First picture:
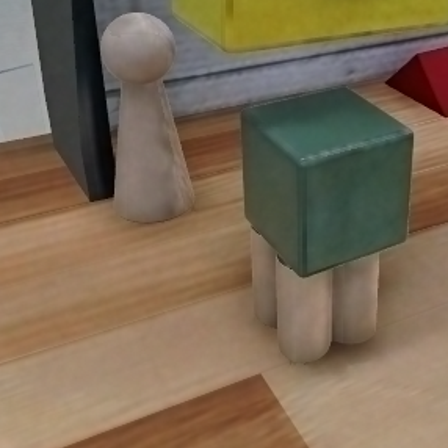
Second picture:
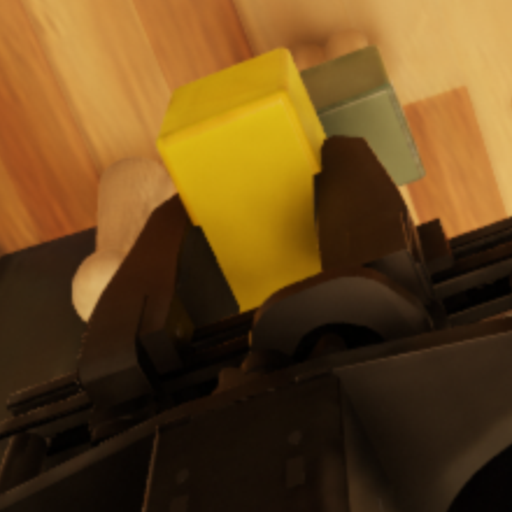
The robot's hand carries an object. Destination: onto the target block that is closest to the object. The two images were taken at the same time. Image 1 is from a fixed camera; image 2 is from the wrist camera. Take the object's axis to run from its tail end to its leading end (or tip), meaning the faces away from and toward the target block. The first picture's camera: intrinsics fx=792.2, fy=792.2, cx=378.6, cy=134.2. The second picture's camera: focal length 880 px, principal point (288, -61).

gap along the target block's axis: 14.9 mm
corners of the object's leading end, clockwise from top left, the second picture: (170, 88), (286, 42), (382, 264), (271, 304)
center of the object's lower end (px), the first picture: (319, 22)
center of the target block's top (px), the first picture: (325, 118)
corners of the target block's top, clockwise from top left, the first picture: (236, 106), (346, 82), (418, 130), (298, 161)
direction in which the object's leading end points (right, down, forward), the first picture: [-0.08, 0.91, 0.41]
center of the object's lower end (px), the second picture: (278, 178)

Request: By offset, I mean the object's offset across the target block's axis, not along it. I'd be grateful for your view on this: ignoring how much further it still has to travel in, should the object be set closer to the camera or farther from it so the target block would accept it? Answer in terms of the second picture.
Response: farther
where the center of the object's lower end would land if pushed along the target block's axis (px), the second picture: (277, 147)
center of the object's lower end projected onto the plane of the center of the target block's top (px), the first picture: (319, 82)
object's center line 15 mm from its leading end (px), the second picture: (277, 210)

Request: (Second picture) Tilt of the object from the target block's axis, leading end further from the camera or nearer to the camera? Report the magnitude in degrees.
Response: 3° further
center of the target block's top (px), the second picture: (356, 152)

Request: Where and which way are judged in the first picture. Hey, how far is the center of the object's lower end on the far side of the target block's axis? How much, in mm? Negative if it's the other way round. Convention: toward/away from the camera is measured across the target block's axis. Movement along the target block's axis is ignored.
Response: 19.9

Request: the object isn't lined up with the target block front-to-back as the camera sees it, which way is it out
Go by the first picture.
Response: back, away from the camera
